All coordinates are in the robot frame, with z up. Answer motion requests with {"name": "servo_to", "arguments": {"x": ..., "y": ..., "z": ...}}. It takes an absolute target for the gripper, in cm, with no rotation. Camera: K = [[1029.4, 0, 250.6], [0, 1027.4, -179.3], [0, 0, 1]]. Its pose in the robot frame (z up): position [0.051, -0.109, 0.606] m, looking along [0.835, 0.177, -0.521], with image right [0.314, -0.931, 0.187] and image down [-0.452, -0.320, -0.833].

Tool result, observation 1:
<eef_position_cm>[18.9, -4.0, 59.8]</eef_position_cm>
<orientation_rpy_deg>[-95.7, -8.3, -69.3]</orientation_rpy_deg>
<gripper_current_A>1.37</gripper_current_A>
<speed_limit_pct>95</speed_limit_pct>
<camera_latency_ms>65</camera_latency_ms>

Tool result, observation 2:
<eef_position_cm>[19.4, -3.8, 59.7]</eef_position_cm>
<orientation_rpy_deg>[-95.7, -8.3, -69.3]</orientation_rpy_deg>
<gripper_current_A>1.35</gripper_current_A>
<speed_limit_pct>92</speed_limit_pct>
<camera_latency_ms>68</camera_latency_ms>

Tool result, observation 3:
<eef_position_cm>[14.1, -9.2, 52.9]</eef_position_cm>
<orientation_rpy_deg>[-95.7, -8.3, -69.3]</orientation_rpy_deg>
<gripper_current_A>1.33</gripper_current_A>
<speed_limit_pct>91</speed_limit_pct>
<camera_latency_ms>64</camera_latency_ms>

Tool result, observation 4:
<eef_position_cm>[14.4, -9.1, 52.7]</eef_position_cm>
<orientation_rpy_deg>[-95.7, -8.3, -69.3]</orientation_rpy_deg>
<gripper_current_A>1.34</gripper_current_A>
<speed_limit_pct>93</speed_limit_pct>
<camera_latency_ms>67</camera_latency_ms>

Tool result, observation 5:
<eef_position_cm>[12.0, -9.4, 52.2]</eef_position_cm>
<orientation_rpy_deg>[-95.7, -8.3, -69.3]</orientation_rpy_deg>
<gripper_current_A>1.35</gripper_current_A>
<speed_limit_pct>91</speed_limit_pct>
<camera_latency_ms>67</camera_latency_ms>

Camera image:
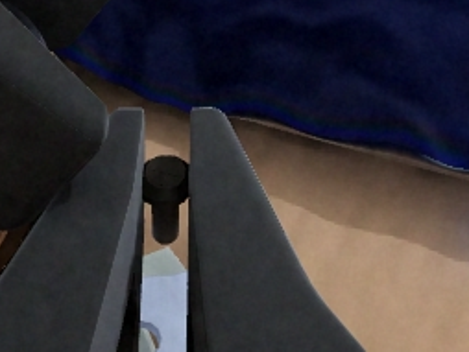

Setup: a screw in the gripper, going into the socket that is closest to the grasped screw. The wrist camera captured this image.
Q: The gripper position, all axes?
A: [12.0, -9.4, 52.2]

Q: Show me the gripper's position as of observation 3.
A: [14.1, -9.2, 52.9]

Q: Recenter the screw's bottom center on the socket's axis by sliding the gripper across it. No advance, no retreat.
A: {"name": "servo_to", "arguments": {"x": 12.2, "y": -9.4, "z": 52.2}}
